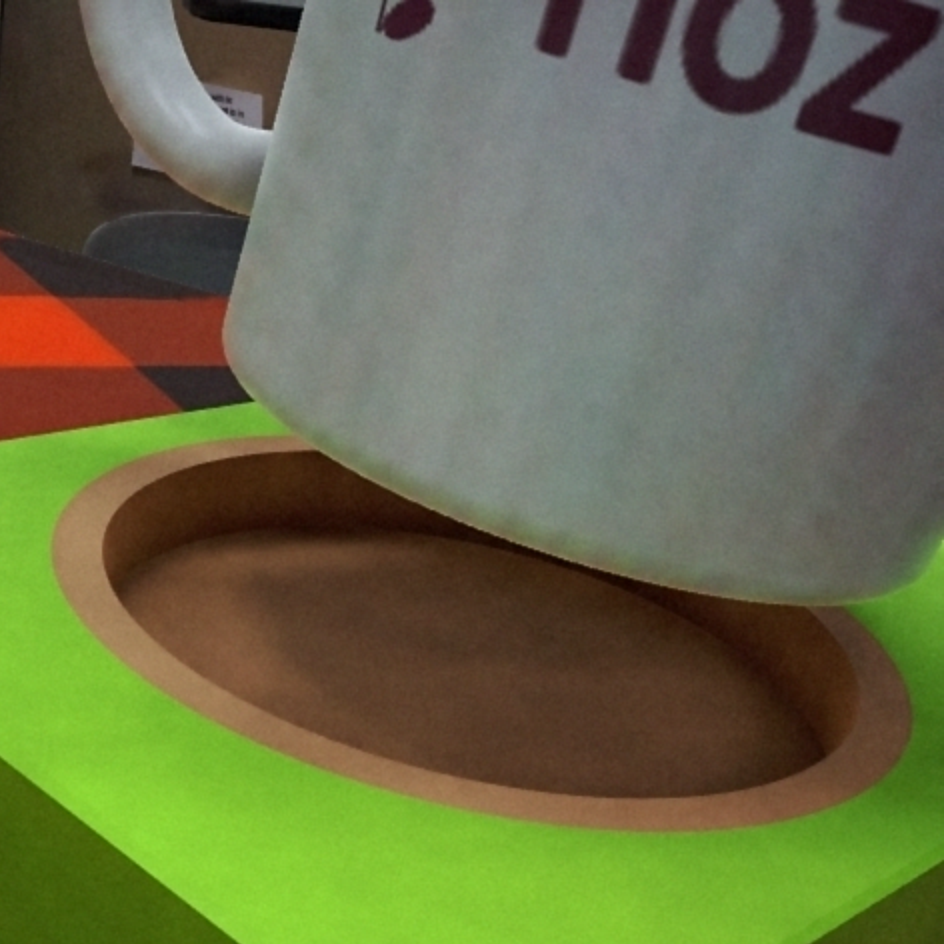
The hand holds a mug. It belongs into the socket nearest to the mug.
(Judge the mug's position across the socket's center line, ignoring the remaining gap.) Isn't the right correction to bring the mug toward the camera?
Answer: Yes
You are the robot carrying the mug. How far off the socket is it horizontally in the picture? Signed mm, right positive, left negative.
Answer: +5.9 mm
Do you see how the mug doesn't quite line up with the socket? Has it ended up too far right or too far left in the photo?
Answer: It's ended up too far right.
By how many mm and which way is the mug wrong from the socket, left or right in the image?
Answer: 5.9 mm right
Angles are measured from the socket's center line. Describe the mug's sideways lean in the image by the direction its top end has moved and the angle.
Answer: Right, 5°
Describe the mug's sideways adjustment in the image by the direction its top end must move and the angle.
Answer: Left, 5°
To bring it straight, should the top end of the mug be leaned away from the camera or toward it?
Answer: Lean it 3 degrees toward the camera.
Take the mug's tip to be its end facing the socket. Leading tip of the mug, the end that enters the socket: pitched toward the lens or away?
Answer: Toward the lens
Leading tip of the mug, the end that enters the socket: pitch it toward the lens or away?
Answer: Away
